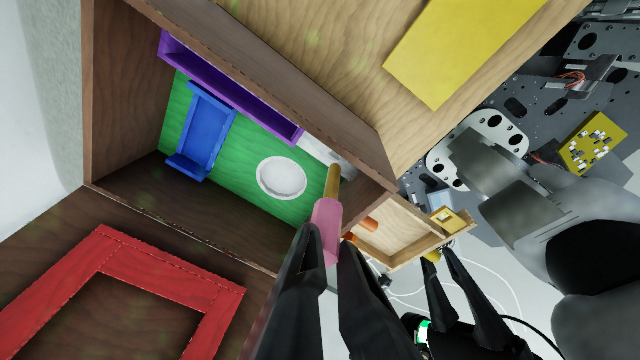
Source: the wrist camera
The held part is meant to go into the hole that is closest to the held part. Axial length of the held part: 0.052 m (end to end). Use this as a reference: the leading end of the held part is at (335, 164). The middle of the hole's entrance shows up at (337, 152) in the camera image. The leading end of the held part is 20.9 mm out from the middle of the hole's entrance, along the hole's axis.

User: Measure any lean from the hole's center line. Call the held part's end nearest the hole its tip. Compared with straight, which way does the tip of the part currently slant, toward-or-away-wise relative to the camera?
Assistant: Toward the camera
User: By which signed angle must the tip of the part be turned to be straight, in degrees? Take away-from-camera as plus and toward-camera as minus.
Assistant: +8°
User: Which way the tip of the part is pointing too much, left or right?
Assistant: It points too much to the right.
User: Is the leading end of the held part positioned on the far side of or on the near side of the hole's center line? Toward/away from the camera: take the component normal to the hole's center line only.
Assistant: Near side
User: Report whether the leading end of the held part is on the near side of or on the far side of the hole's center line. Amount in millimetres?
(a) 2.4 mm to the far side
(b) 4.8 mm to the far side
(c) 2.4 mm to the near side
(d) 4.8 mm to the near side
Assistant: c
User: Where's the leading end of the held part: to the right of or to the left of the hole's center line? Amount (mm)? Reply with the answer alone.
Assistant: 0.8 mm left
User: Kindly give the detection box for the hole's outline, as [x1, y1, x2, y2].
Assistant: [328, 143, 347, 160]
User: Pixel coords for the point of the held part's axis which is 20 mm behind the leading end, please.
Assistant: (331, 191)
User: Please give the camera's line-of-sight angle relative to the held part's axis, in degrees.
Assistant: 36
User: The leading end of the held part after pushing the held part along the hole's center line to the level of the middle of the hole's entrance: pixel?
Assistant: (336, 148)
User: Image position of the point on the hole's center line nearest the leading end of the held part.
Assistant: (336, 168)
